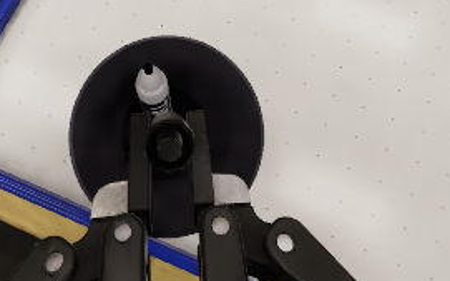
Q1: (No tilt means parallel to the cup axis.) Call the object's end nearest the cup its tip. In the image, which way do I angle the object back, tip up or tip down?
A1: Tip down
